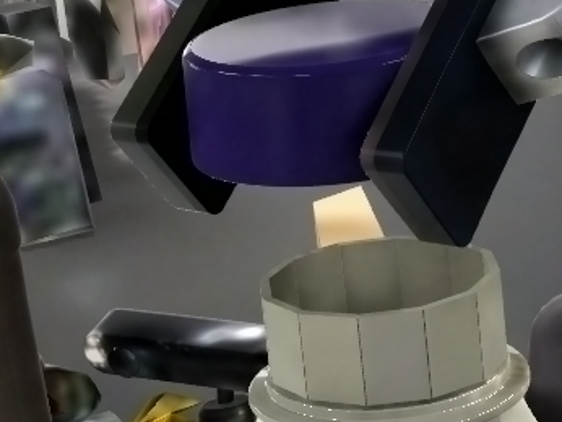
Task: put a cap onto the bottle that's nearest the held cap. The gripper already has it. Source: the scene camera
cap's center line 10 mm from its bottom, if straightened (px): (326, 79)
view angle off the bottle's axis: 70.9°
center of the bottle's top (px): (378, 274)
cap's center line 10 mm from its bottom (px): (326, 79)
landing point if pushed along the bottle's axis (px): (347, 271)
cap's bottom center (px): (334, 146)

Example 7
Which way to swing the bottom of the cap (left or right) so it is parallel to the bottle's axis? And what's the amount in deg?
0.3° left
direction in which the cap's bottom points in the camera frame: [0.12, 0.95, 0.29]

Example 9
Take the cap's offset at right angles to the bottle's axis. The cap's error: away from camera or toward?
Away from the camera.

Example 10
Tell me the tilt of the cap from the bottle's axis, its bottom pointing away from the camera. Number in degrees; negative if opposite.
+0.2
